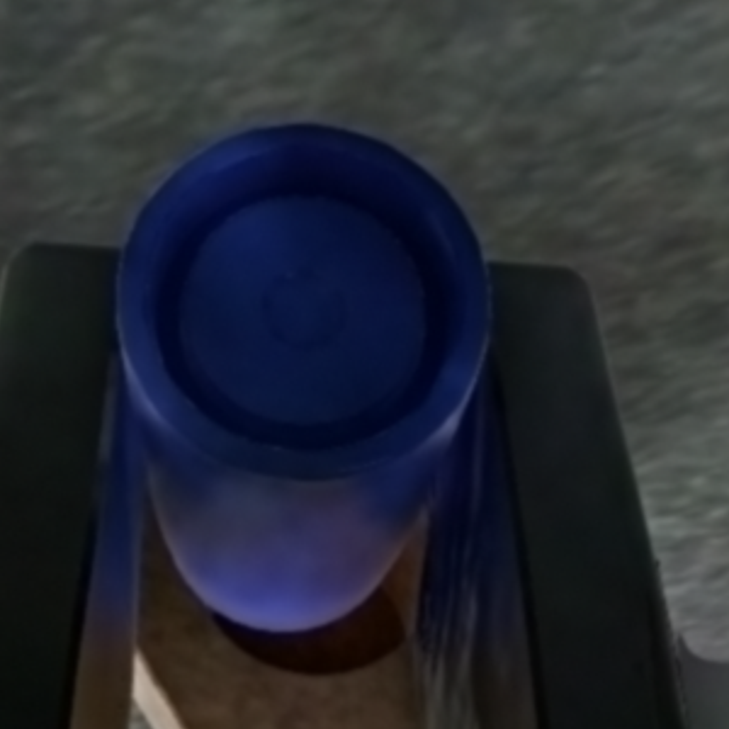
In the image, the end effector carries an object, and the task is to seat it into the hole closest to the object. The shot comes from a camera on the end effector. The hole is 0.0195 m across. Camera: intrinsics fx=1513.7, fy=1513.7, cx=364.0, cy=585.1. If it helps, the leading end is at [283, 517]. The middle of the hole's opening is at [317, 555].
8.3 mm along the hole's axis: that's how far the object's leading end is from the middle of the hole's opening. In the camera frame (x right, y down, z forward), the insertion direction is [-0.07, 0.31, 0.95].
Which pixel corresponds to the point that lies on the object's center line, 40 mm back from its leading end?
[301, 341]
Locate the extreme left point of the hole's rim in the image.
[194, 545]
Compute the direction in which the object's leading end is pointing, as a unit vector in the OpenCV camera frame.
[-0.07, 0.16, 0.98]
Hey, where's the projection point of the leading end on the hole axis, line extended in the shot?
[322, 518]
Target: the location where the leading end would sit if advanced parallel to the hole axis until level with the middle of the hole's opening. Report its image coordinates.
[281, 554]
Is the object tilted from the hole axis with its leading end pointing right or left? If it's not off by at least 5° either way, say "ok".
ok
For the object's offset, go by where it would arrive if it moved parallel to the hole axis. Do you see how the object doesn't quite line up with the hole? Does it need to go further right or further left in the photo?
It needs to go further right.
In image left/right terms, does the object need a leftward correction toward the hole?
No
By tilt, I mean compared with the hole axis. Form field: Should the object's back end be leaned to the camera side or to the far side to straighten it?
The back end should be leaned 8° to the far side.
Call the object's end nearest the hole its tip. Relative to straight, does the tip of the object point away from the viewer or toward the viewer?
away
